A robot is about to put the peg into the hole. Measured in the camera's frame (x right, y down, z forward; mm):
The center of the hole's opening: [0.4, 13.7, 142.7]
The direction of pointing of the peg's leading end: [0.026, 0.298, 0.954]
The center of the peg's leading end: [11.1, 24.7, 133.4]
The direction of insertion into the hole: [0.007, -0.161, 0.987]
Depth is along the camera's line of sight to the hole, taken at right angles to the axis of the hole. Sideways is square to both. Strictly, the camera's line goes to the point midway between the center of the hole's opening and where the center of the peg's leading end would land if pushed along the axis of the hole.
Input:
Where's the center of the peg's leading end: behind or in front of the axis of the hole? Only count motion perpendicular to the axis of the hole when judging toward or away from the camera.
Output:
Behind
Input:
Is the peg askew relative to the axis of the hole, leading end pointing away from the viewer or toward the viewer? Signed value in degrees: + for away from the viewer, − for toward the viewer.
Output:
27
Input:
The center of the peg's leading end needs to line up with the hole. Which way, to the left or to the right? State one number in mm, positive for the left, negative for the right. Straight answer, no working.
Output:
10
